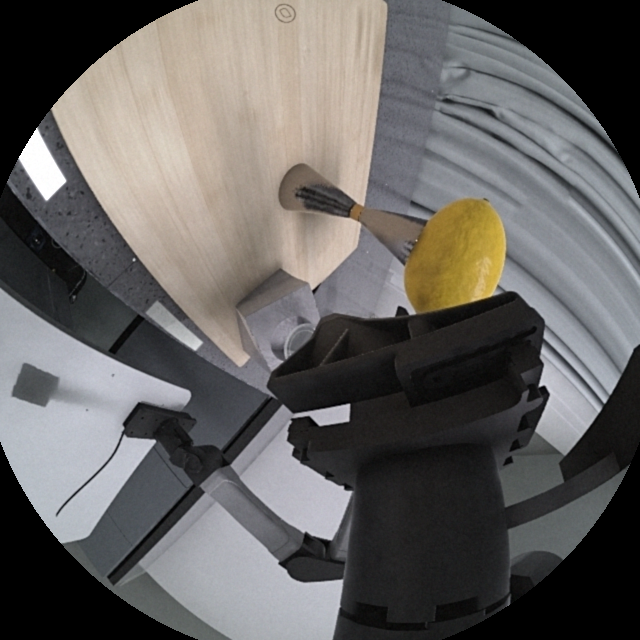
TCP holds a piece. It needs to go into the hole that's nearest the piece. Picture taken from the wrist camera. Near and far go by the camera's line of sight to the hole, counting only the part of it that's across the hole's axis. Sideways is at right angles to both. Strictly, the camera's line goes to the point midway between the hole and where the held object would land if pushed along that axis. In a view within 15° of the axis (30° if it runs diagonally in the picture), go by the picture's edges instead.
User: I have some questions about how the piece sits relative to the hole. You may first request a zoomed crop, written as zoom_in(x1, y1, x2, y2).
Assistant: zoom_in(240, 290, 340, 390)
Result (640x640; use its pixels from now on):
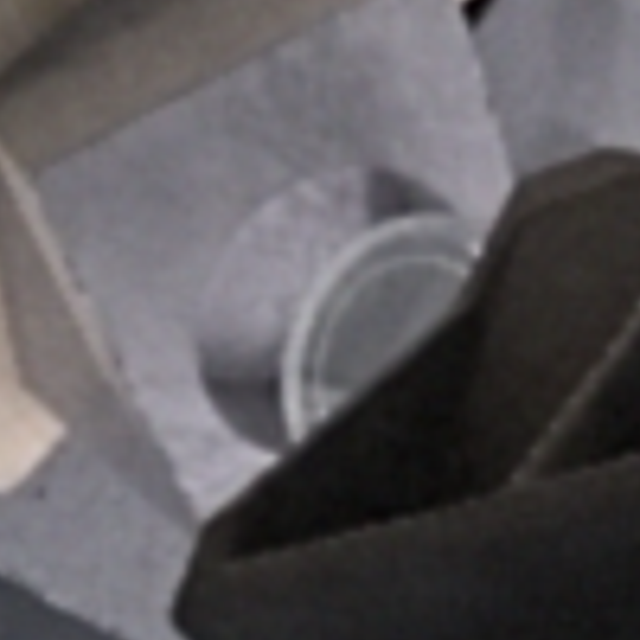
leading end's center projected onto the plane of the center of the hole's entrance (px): (335, 300)
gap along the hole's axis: 24 mm
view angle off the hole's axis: 35.9°
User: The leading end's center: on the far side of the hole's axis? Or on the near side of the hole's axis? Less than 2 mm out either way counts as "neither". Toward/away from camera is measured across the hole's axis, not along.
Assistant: near side
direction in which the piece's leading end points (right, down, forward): [-0.61, -0.04, 0.79]
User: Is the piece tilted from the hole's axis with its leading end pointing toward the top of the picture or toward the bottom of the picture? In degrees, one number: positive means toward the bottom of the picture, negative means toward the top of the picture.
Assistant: 15.7
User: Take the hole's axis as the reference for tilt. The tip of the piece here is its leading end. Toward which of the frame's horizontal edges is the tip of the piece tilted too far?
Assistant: Toward the bottom edge
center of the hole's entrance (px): (343, 319)
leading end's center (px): (411, 369)
